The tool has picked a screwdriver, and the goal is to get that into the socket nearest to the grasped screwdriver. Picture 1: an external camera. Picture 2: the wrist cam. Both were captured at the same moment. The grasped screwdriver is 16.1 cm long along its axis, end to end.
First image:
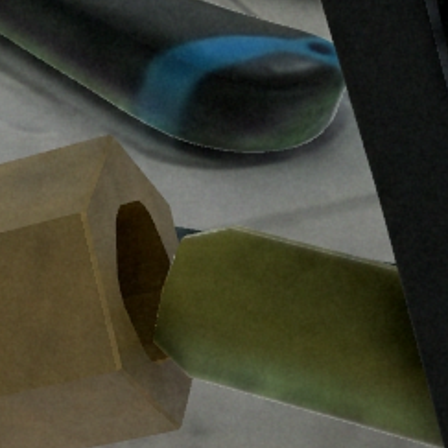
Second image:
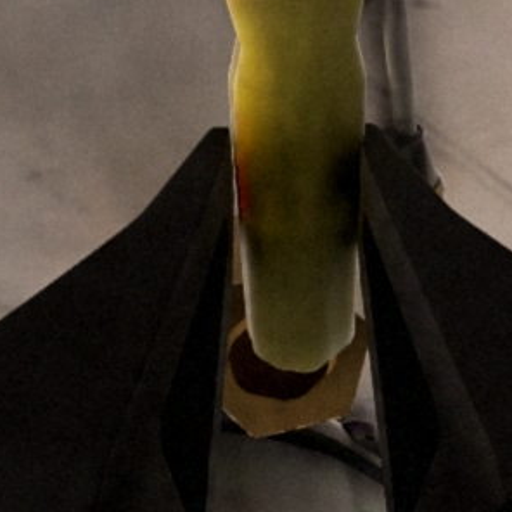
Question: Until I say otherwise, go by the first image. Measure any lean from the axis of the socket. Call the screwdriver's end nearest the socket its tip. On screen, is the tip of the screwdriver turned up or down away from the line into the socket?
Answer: up
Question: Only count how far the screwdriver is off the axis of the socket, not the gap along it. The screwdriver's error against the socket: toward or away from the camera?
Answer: Toward
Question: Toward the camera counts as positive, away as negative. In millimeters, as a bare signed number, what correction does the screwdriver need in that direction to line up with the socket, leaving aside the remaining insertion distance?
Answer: -3.5
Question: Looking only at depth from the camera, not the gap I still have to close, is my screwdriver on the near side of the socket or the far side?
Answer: It's on the near side.
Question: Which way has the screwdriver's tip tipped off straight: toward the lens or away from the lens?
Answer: Toward the lens, by 12°.
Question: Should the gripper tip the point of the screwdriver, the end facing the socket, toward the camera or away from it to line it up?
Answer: Away from it
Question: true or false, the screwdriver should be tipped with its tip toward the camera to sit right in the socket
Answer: false
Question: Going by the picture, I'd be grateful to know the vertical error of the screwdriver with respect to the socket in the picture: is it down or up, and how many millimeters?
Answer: Down, 1.1 mm
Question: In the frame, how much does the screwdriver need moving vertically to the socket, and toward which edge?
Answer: 1.1 mm, toward the top edge
